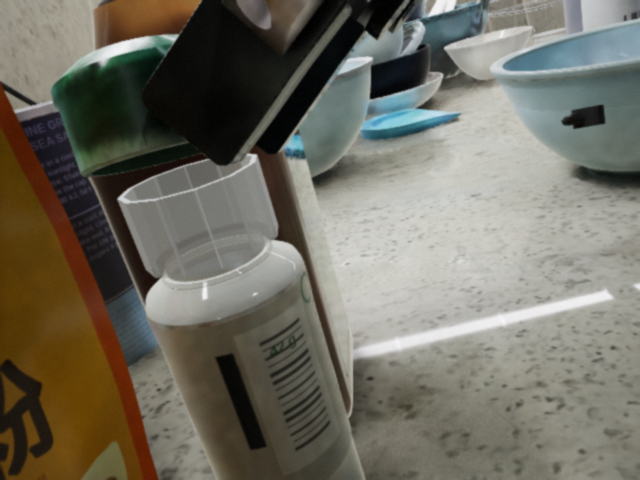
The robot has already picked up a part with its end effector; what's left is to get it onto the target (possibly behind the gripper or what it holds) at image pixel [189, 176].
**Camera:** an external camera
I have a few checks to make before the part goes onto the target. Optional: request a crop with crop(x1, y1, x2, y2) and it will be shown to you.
crop(50, 40, 330, 320)
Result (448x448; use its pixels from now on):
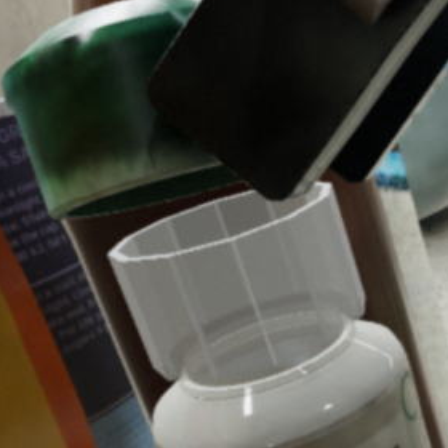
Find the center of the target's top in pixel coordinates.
[222, 217]
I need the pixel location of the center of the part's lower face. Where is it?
[192, 185]
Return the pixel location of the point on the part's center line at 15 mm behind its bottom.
[159, 83]
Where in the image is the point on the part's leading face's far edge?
[195, 195]
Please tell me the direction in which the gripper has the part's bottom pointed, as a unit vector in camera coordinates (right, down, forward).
[0.27, 0.95, 0.13]
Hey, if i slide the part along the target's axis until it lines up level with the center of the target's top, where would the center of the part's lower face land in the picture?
[205, 222]
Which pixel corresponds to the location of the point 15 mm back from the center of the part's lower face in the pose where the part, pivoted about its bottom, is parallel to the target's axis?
[155, 82]
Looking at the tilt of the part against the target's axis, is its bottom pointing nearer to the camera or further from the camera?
Nearer
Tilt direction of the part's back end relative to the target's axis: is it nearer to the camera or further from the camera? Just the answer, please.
Further
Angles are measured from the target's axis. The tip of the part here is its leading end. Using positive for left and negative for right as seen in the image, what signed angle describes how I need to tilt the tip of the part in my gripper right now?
-2°
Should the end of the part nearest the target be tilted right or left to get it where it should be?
right
